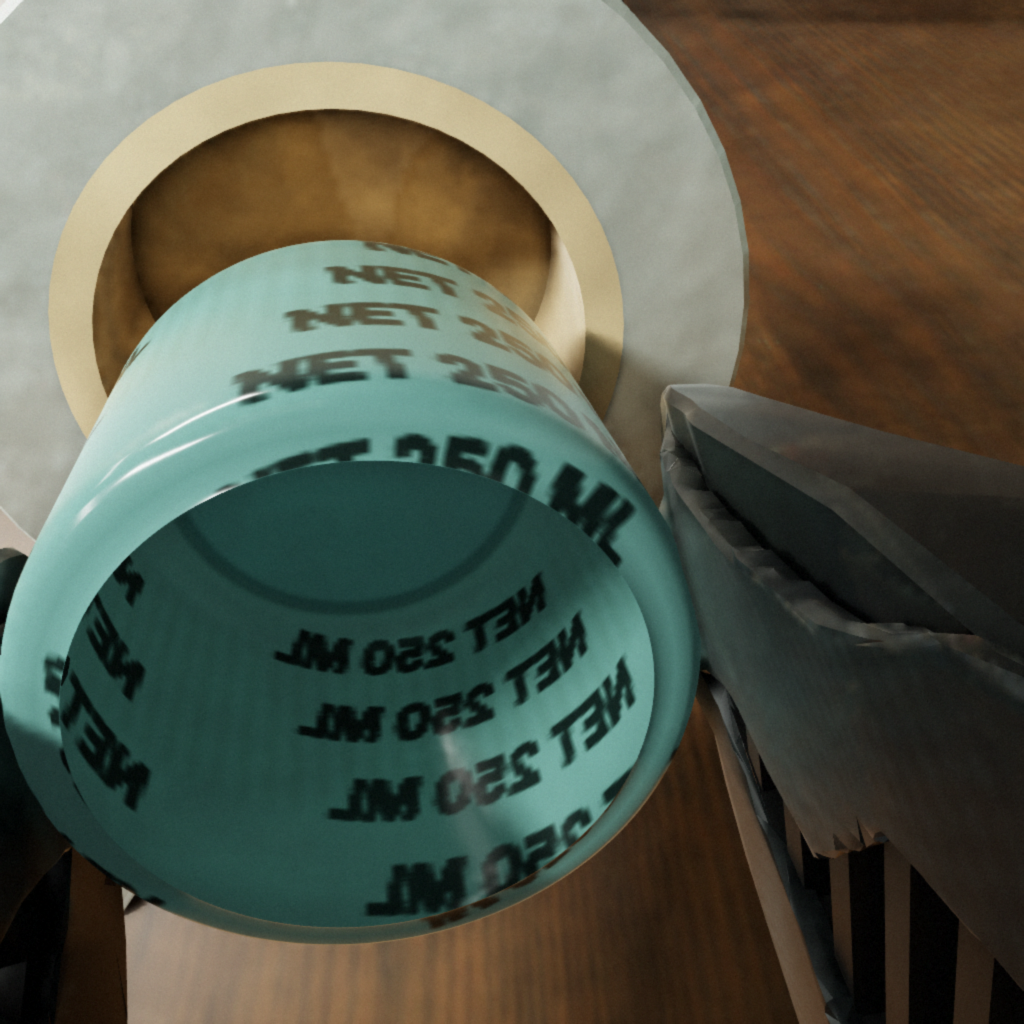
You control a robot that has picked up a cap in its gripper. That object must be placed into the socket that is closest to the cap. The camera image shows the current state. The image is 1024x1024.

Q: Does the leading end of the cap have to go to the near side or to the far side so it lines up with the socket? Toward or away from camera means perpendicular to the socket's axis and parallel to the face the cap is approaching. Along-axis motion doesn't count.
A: Near side
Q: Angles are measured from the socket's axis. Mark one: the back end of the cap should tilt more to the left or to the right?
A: left
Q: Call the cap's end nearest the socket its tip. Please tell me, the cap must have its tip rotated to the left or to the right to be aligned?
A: To the right.
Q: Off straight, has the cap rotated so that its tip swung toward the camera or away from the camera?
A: Away from the camera
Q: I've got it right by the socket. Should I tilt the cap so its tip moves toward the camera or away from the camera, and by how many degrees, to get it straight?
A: Tip toward the camera, 7°
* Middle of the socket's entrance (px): x=346, y=355
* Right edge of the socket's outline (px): x=583, y=359
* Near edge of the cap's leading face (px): x=349, y=234
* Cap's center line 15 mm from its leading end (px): x=359, y=572
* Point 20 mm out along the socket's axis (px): x=346, y=522
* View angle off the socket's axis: 28 degrees
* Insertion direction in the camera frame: [-0.12, -0.59, 0.80]
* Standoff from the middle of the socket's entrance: 6 mm
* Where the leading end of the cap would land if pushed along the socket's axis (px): x=350, y=408
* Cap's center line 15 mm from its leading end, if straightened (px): x=352, y=598
